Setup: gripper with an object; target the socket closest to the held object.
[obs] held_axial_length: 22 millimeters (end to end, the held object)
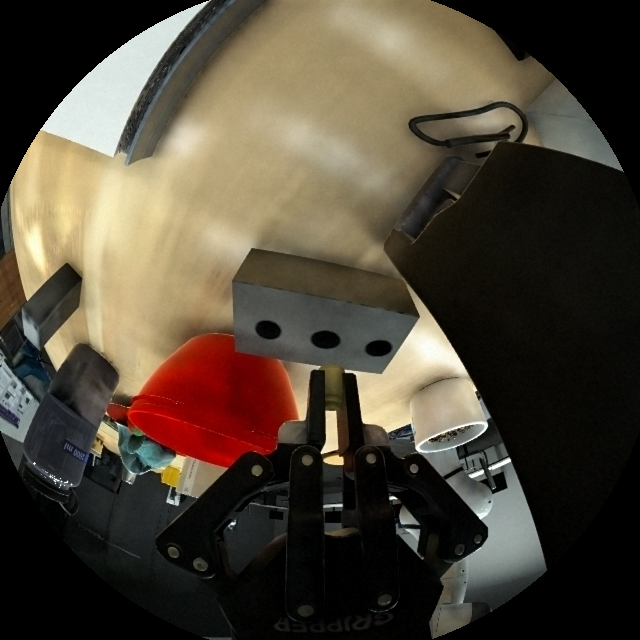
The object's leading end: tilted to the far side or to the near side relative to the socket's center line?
near side

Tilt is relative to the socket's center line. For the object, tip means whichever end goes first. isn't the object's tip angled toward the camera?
yes

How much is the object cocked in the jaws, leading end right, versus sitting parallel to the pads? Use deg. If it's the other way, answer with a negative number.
1

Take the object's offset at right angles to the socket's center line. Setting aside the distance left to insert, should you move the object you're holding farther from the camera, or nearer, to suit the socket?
Nearer
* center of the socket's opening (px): [325, 340]
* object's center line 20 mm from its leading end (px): [331, 405]
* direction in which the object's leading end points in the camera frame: [0.03, -0.77, 0.64]
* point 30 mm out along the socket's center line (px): [325, 389]

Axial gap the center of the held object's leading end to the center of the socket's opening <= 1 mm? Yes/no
no
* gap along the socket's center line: 12.5 mm
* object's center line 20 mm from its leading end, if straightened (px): [331, 403]
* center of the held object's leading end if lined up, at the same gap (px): [325, 358]
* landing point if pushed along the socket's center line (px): [331, 350]
